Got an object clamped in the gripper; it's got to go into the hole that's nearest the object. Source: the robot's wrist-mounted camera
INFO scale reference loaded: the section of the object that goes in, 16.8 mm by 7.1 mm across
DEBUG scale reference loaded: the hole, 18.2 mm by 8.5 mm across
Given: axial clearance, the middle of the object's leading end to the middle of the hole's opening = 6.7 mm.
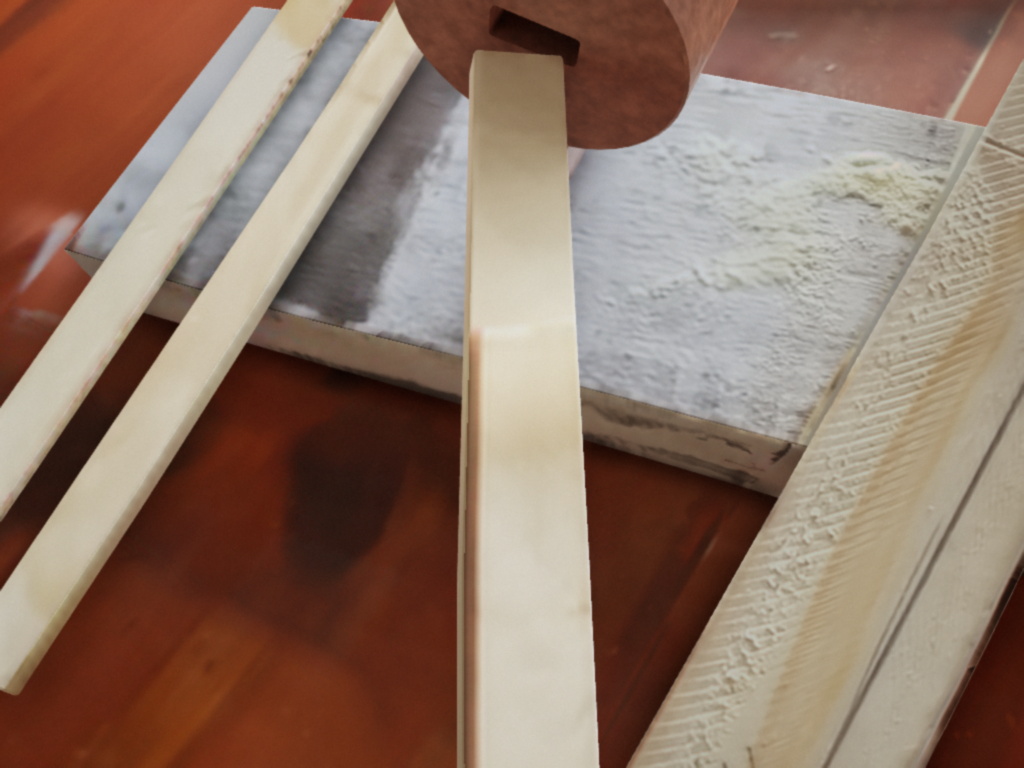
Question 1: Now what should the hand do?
Tilt the object's rear end 24° to the left and 12° further from the camera, pivoting on its leading end. Roll it 6° anticlockwise, as seen from its rear end. Then guide it straight in.
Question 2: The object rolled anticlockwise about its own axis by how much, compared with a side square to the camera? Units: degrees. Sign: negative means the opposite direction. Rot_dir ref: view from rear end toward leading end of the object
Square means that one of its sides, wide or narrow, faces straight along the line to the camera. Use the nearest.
-10
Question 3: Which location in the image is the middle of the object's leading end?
(516, 62)
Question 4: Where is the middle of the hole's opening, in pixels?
(533, 37)
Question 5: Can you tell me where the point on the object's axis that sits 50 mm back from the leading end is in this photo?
(520, 299)
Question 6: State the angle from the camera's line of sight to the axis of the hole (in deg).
54°
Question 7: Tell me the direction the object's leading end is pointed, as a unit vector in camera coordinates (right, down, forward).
[-0.01, -0.90, 0.44]
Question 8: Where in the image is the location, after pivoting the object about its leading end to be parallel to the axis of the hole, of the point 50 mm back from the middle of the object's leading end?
(385, 280)
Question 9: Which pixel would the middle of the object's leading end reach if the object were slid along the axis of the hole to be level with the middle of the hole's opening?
(531, 35)
